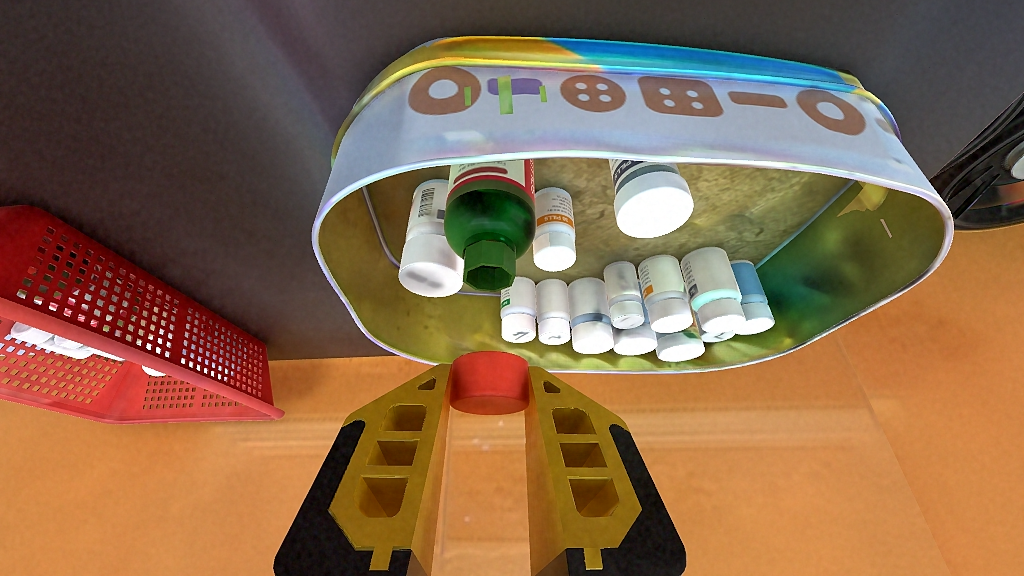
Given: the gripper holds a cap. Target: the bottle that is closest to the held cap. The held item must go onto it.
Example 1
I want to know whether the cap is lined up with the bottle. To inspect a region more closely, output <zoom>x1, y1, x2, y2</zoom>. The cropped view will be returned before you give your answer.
<zoom>350, 220, 580, 450</zoom>
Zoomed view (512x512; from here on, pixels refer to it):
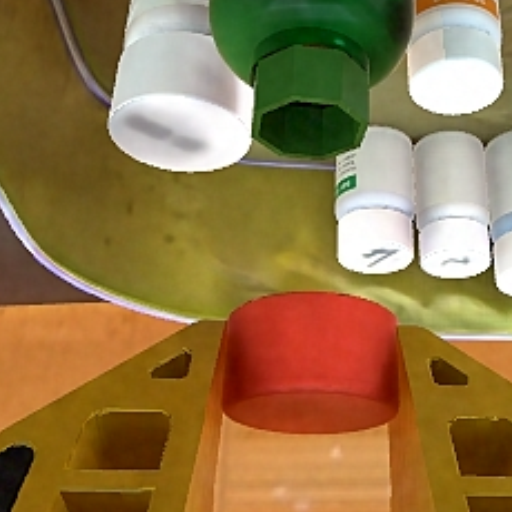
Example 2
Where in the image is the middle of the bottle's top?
(309, 130)
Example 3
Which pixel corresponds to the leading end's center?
(313, 322)
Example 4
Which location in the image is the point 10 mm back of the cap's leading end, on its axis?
(311, 384)
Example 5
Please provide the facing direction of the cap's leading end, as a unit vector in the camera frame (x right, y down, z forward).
[0.00, -0.85, 0.52]
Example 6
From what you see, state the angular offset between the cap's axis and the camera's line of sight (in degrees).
70°
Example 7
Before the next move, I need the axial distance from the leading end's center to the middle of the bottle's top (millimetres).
36.5 mm
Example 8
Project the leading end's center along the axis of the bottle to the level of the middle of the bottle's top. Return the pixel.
(319, 131)
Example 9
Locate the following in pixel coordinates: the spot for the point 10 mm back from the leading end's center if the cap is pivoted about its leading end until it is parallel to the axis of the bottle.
(311, 384)
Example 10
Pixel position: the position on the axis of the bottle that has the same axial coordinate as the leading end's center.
(302, 322)
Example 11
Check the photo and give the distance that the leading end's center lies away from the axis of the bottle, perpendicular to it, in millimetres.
1.8 mm
